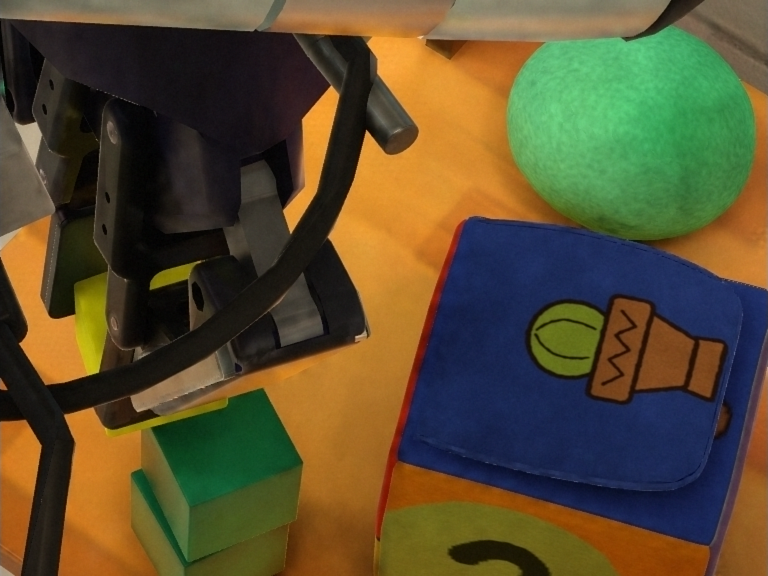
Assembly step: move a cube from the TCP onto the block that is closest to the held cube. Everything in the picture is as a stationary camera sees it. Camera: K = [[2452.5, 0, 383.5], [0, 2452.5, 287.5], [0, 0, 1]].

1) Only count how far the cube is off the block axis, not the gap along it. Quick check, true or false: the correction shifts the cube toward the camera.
True

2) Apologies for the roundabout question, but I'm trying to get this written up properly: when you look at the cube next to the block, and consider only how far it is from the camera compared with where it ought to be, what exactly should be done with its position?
Move it closer to the camera

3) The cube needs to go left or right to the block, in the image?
Right

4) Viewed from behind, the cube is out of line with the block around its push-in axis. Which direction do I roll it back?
Counterclockwise
